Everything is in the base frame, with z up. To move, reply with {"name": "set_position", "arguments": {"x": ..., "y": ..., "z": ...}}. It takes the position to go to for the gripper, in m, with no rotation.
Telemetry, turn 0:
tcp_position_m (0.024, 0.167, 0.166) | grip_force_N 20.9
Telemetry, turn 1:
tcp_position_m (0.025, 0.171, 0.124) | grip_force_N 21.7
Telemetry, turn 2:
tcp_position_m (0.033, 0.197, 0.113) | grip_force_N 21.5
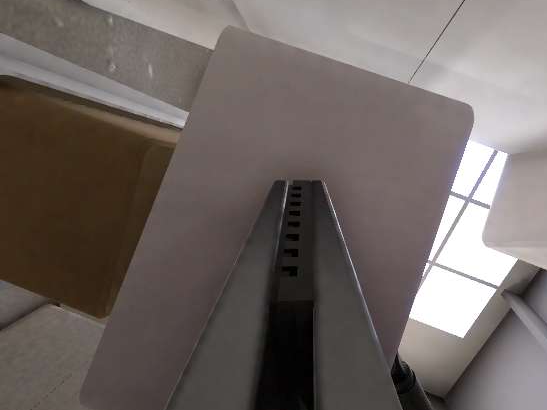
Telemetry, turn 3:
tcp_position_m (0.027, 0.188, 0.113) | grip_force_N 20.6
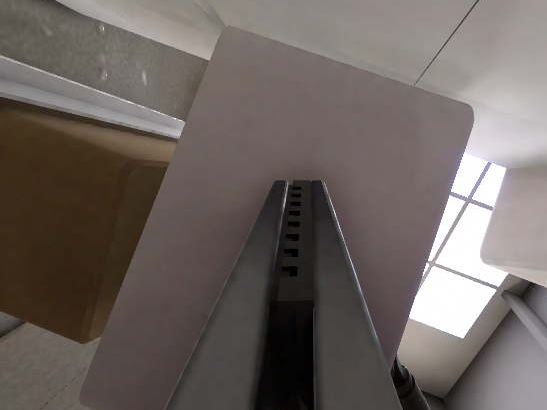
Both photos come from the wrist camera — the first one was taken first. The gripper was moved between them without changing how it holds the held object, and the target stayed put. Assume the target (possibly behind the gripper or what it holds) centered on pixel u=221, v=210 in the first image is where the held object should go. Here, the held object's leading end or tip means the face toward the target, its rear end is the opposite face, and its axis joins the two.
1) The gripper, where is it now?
(0.027, 0.188, 0.113)
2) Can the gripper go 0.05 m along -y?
{"name": "set_position", "arguments": {"x": 0.027, "y": 0.138, "z": 0.113}}
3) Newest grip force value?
20.6 N
